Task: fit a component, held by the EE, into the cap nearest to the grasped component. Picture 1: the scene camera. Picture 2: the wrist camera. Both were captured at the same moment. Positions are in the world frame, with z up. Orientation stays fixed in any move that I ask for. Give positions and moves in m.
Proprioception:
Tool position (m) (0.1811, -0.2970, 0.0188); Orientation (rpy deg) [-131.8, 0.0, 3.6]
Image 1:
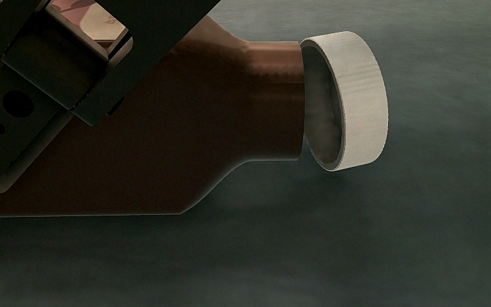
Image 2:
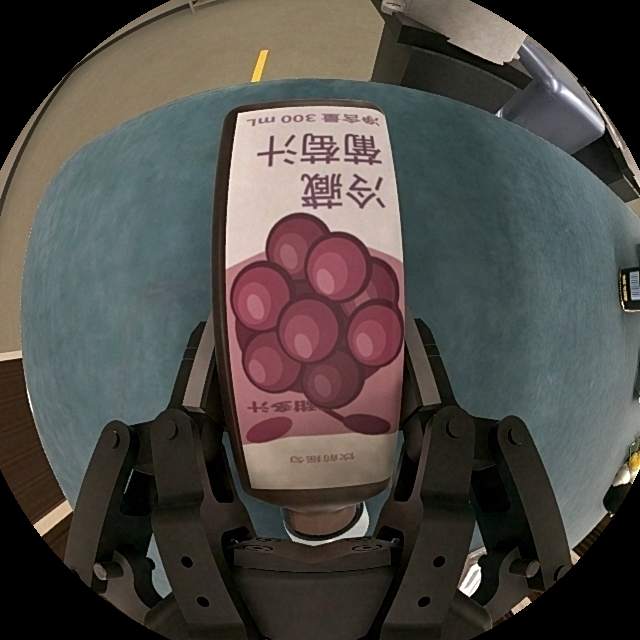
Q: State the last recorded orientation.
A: [-131.8, 0.0, 3.6]
